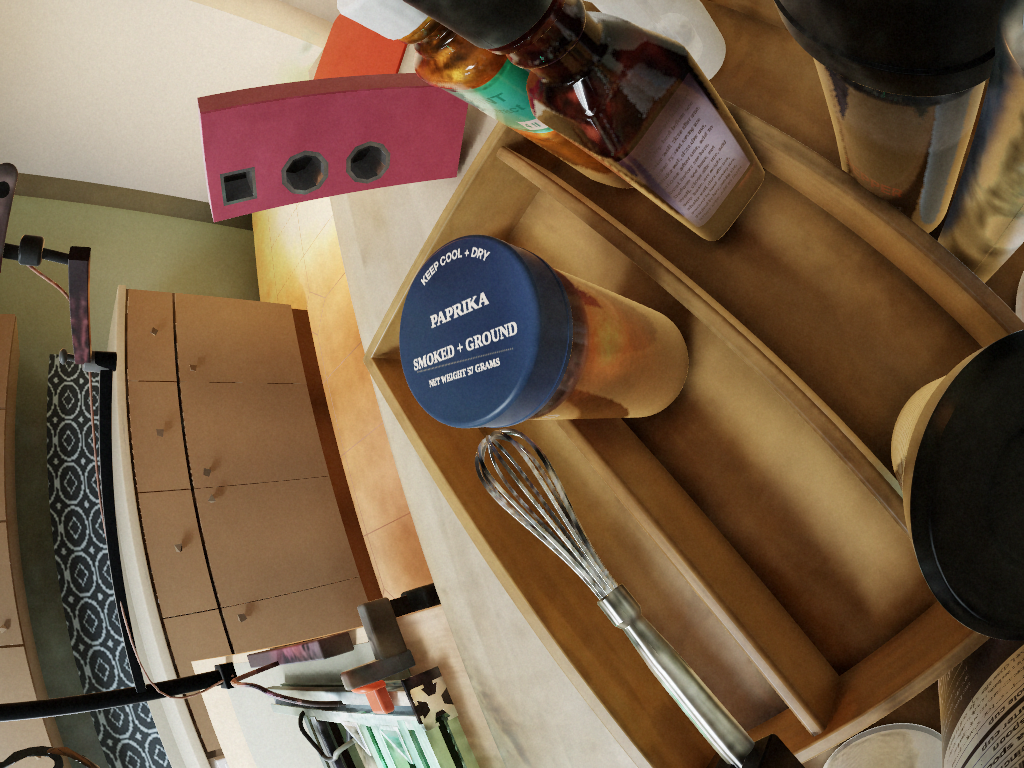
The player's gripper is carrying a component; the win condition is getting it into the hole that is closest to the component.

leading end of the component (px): (489, 436)
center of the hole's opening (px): (305, 172)
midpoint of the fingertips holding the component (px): (765, 767)
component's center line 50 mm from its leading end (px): (597, 577)
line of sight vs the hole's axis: 27 deg
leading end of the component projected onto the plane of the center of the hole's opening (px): (304, 169)
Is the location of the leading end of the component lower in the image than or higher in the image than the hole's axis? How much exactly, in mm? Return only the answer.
higher, 2.5 mm
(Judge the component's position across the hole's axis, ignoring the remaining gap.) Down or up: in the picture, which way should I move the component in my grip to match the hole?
down
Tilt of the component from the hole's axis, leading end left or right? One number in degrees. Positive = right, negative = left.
-2
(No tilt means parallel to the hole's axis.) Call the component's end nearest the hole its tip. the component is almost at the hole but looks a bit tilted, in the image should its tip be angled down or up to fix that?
its tip should be angled down.
